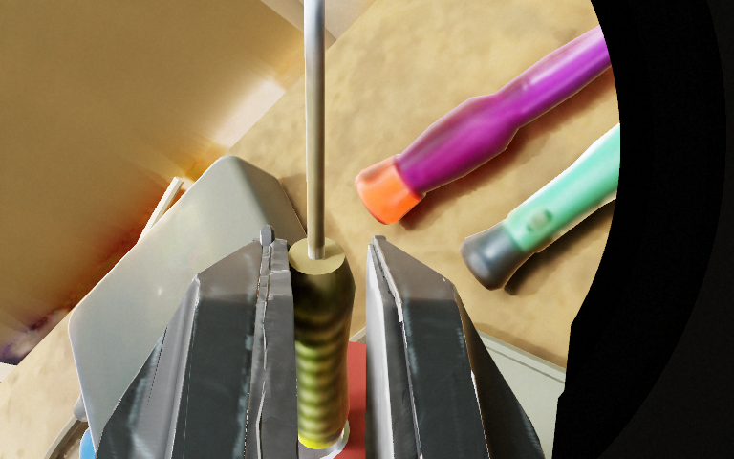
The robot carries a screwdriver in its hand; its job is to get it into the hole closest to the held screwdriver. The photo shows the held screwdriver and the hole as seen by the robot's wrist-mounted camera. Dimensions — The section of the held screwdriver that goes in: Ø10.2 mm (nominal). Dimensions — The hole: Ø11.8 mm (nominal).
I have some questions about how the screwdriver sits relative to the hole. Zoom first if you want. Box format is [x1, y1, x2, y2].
[160, 209, 410, 459]
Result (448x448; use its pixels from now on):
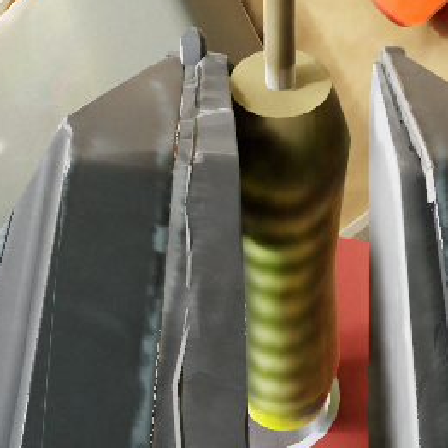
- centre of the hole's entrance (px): (268, 397)
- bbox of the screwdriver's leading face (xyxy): [240, 358, 329, 432]
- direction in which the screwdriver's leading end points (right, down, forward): [-0.03, 0.76, 0.65]
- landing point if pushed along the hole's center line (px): (285, 397)
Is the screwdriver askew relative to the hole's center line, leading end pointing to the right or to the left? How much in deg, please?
left, 1.8 degrees
